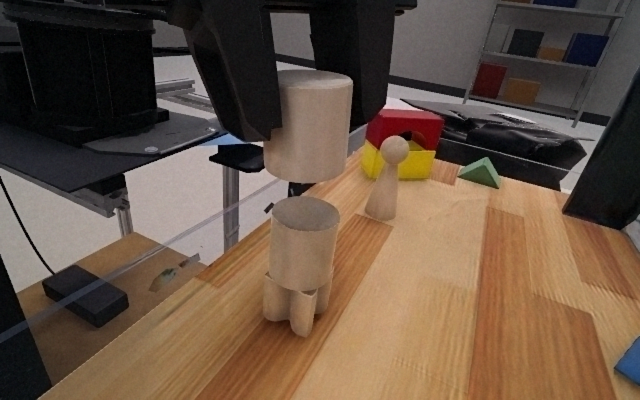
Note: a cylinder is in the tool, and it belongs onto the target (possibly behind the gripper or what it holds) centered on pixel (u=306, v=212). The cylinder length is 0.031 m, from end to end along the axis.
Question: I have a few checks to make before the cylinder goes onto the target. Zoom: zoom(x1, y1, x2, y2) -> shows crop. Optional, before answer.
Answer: zoom(100, 10, 430, 340)
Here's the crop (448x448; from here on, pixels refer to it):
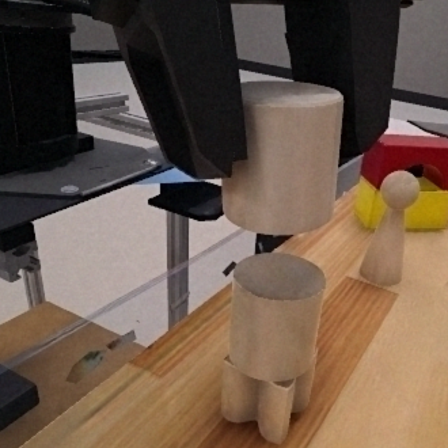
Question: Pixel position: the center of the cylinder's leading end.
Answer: [278, 212]
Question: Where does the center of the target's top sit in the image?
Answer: [280, 274]
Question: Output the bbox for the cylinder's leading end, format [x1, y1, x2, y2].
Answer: [223, 191, 333, 237]
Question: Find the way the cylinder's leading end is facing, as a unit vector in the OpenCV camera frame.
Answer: [-0.04, 0.87, 0.49]
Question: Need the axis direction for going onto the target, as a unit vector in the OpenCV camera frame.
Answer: [-0.12, 0.87, 0.47]
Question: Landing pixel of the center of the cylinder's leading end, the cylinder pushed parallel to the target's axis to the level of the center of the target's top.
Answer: [270, 291]
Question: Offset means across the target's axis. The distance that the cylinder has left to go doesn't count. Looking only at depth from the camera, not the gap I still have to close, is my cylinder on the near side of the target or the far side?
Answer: It's on the near side.
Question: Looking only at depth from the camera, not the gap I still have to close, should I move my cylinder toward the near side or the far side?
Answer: Toward the far side.
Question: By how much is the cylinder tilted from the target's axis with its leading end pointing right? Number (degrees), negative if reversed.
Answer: 4
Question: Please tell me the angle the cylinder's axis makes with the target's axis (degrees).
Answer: 4°
